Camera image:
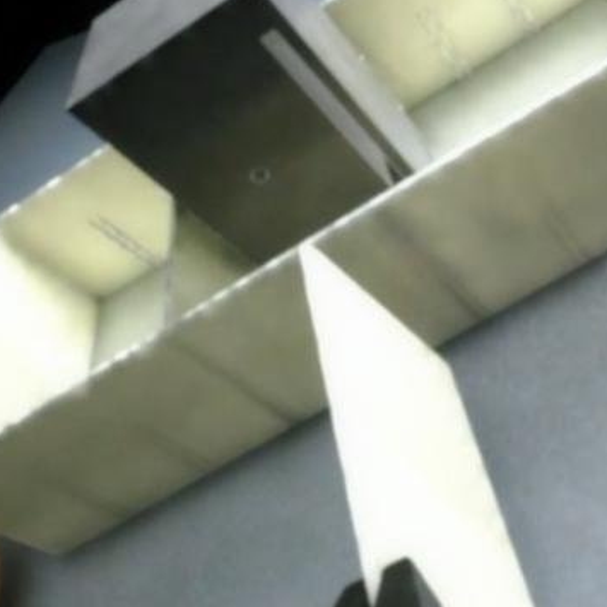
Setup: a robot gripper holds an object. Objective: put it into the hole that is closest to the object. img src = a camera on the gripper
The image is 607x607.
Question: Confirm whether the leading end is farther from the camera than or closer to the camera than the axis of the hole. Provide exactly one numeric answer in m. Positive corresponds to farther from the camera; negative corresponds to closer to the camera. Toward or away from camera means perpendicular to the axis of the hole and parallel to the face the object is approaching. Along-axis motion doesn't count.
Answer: 0.002

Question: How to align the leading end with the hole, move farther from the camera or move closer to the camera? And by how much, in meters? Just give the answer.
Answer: 0.002 m closer

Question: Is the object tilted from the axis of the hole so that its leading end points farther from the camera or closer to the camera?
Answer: closer

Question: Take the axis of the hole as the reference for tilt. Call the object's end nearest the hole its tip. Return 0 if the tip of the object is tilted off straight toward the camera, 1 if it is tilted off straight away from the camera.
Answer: 0

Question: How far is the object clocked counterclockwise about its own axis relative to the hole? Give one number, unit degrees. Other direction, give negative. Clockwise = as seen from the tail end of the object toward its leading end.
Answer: -2.0

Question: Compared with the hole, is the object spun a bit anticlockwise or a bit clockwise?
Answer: clockwise

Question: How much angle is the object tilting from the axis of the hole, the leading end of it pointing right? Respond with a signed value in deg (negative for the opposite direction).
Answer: -1.6

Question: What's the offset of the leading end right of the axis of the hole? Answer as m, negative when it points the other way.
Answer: -0.003

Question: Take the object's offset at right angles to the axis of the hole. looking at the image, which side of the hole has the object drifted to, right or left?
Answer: left

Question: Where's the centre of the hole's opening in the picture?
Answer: (343, 121)

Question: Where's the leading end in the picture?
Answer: (383, 313)

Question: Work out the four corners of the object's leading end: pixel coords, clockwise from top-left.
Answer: (298, 246), (307, 241), (447, 363), (440, 366)

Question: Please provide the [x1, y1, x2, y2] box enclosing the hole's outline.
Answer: [268, 39, 406, 189]

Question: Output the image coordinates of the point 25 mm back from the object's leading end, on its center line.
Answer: (416, 425)

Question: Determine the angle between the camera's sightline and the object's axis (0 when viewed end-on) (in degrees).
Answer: 58.9

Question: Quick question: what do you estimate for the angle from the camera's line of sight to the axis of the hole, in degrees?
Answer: 37.4

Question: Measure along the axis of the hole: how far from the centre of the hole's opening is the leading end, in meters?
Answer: 0.069 m

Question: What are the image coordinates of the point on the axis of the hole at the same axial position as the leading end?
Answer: (395, 305)

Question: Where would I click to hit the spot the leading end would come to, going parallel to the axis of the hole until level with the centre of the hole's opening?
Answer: (335, 127)
